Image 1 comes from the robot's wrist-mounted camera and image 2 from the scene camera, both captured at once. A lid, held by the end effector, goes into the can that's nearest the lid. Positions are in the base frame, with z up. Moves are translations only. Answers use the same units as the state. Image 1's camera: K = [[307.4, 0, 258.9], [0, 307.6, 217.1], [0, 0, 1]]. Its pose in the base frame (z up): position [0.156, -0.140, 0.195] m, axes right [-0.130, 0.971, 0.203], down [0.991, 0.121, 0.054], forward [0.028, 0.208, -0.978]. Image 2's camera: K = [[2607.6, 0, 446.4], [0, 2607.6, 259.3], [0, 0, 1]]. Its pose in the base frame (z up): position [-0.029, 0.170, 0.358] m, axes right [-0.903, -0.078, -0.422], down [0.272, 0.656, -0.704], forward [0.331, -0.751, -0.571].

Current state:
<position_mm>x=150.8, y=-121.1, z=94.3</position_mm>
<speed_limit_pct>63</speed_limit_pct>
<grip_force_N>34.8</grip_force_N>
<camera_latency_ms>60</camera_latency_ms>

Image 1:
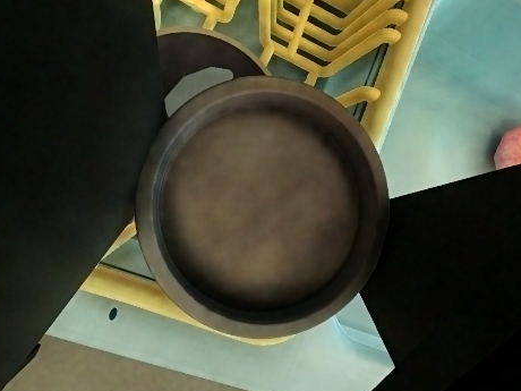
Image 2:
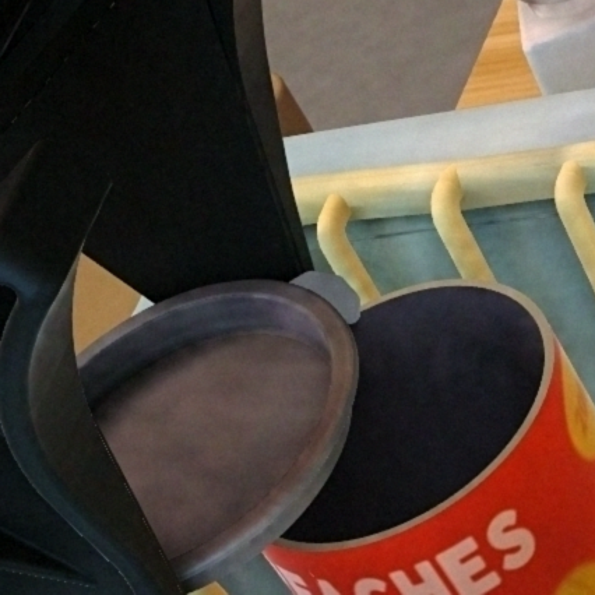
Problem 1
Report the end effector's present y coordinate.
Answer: -121.1
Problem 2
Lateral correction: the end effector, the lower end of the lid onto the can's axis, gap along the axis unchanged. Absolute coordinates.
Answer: x=127.4, y=-143.4, z=94.3
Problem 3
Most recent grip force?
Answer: 34.8 N
